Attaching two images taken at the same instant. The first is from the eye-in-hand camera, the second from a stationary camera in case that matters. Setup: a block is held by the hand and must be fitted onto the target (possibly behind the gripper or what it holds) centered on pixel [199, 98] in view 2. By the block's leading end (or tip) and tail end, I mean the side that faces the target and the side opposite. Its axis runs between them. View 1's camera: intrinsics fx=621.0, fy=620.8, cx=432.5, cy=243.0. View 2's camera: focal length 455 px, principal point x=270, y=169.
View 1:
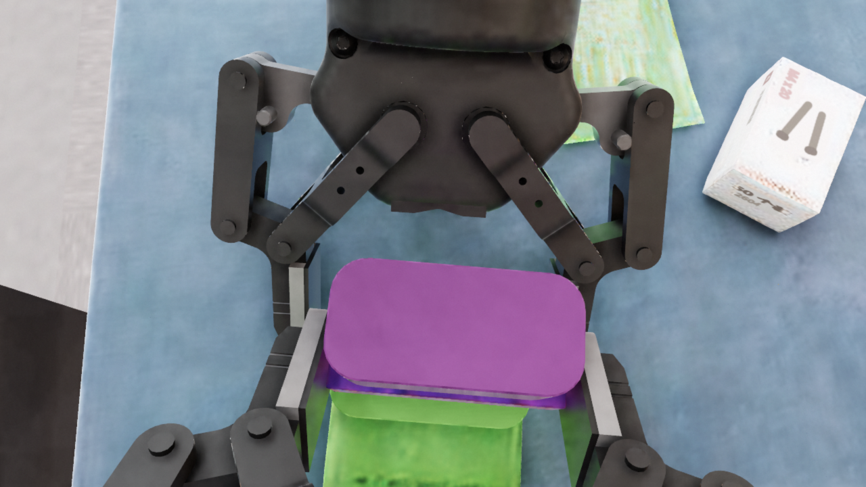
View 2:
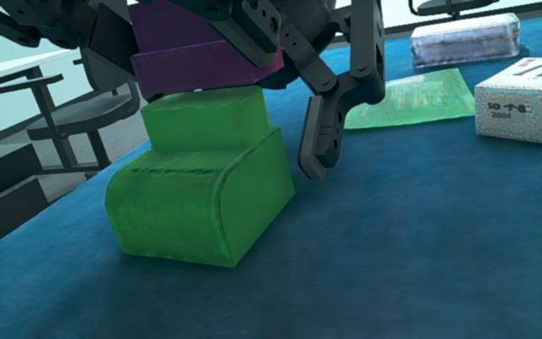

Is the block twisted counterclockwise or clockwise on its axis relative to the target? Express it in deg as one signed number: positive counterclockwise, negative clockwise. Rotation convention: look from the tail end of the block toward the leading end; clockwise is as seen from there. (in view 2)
0

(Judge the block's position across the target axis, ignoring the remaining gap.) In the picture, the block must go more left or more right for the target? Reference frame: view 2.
More left

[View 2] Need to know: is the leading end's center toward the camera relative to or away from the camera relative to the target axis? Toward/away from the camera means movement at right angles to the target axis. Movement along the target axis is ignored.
Away

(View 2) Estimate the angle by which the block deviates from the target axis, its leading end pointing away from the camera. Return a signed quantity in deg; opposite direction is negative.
0
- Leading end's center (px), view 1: x=447, y=346
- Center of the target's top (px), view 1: x=432, y=373
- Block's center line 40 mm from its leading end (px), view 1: x=454, y=327
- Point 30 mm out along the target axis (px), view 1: x=435, y=365
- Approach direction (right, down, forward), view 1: [-0.03, 0.27, 0.96]
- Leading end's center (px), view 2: x=212, y=81
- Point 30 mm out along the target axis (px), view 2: x=181, y=34
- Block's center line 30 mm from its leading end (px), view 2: x=195, y=17
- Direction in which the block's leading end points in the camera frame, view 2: [0.21, 0.90, 0.38]
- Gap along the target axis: 5 mm
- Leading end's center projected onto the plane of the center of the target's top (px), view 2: x=214, y=92
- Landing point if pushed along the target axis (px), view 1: x=446, y=348
